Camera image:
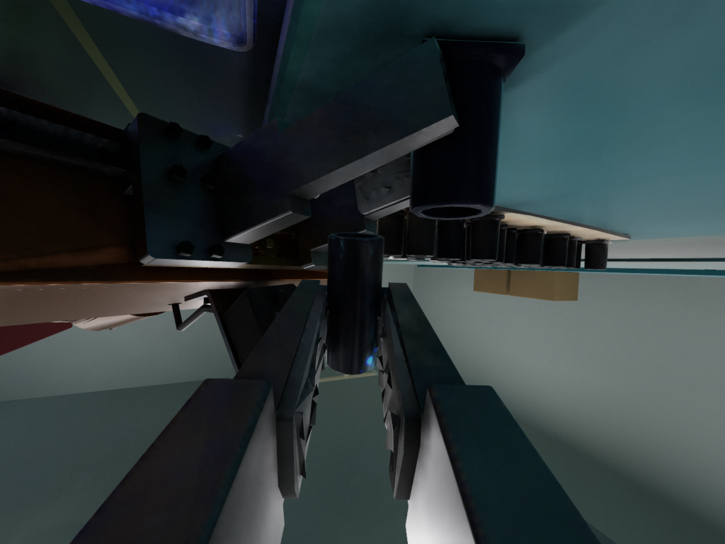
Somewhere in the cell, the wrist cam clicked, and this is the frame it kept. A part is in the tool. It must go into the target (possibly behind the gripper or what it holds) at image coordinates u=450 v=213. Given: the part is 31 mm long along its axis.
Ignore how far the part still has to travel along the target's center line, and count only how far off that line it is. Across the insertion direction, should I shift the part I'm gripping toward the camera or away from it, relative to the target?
I should shift it away from the camera.
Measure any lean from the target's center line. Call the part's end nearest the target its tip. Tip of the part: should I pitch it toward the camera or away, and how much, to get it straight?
Away, 12°
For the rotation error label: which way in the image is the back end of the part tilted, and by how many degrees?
Left, 2°
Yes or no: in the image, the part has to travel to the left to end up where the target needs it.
No
